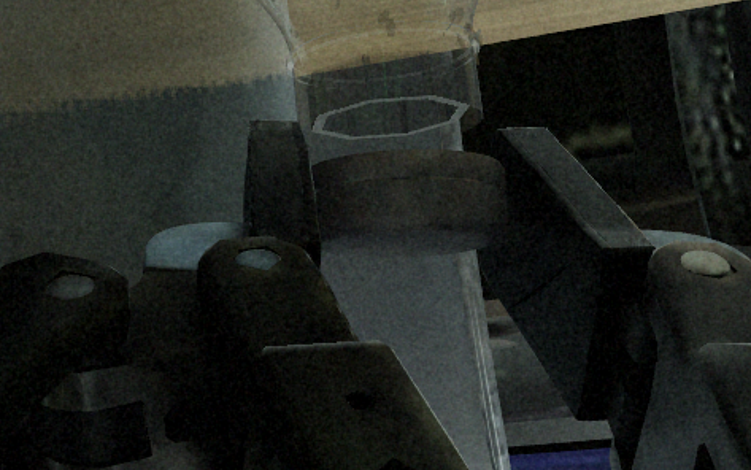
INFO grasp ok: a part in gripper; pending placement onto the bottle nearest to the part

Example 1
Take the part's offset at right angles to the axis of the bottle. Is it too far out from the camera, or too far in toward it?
Too far out from the camera, 2.3 mm.
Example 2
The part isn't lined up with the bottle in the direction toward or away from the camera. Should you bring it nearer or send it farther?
Nearer
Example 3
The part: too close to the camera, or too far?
Too far
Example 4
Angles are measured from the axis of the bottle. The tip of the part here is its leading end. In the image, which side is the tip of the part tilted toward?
Right
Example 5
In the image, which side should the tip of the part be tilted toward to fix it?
Left
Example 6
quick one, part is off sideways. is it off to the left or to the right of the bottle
to the right
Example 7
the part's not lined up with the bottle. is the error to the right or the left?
to the right
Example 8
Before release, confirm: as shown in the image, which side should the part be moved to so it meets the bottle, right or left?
Left
